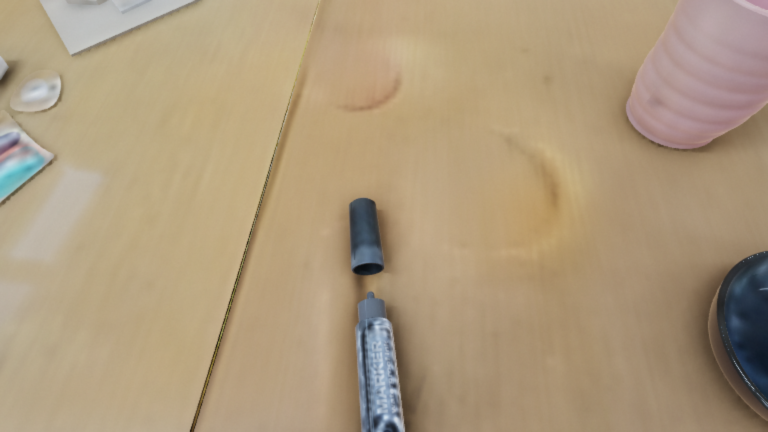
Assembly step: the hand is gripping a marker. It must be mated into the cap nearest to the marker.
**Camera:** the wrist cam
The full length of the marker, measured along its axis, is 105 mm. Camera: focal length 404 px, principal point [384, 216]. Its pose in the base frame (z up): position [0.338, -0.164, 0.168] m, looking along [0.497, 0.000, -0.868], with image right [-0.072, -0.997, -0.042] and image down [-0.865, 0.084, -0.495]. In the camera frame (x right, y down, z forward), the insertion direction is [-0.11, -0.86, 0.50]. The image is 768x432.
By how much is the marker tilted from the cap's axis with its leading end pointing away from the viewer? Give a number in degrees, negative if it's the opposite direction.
6

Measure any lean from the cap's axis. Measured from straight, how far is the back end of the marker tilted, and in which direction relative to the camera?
6°, toward the camera

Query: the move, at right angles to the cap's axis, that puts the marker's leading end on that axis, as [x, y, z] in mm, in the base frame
[0.0, 0.0, -0.6]

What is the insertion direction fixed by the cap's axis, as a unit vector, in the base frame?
[1.00, 0.03, 0.00]

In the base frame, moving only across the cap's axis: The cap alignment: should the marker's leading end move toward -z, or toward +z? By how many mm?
-z, 0.6 mm
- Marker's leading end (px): [370, 291]
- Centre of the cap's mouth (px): [368, 269]
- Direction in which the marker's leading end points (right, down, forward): [-0.10, -0.80, 0.59]
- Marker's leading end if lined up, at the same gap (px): [370, 292]
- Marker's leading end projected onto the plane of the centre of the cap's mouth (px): [368, 268]
